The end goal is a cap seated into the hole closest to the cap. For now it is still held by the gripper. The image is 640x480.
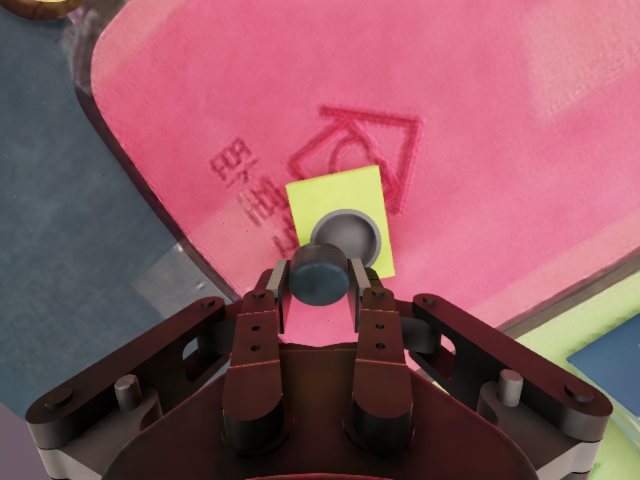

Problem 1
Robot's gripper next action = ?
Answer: Tilt the cap's tail end 19° nearer to the camera, pivoting on its leading end. Move the cap 15.8 mm to the right and 7.5 mm nearer to the camera. Then slide it straight in.
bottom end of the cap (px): x=319, y=264
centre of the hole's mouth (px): x=345, y=244
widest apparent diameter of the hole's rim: 62 px
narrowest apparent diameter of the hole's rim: 59 px
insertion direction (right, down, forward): [0.02, -0.28, 0.96]
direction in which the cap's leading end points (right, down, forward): [-0.01, -0.57, 0.82]
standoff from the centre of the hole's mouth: 10.3 mm
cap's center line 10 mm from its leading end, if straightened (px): x=318, y=271
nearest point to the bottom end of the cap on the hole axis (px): x=346, y=249
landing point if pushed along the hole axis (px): x=319, y=258
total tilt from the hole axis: 19°
